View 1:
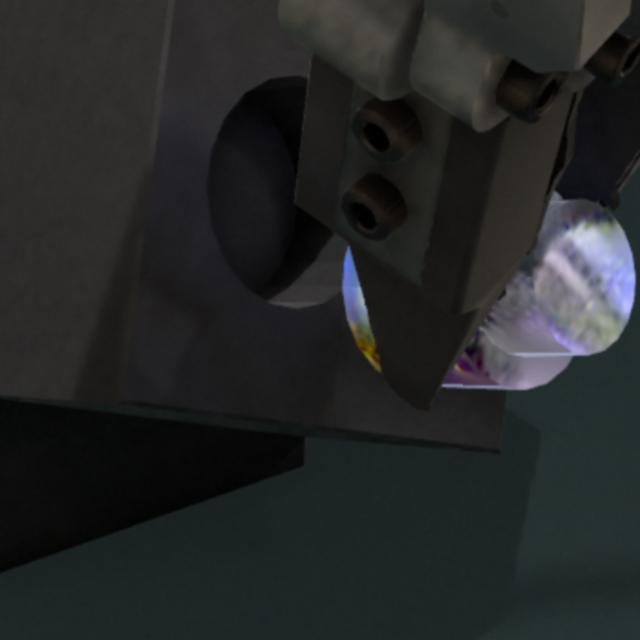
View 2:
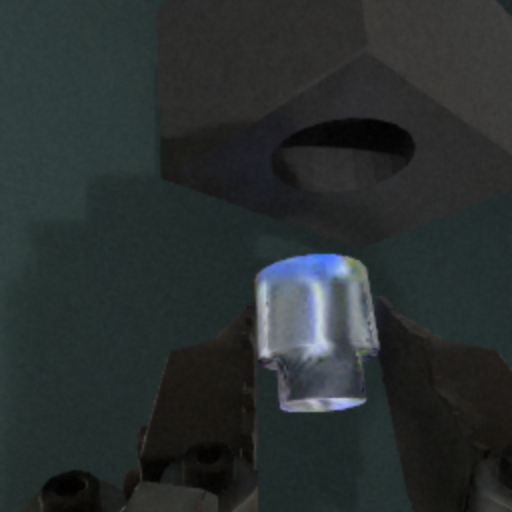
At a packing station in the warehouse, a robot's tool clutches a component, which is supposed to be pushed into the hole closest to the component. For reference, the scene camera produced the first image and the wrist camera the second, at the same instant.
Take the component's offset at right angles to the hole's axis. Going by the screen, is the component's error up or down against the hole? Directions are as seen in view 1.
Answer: The error is down on the screen.
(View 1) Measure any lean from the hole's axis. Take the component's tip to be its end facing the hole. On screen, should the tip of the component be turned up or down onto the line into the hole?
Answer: up
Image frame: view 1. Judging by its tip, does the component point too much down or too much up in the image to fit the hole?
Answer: down
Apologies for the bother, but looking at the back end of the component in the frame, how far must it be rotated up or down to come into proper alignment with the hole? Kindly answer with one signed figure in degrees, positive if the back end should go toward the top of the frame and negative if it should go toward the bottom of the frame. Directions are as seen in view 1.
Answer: -3°
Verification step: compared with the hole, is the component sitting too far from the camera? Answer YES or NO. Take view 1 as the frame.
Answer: NO
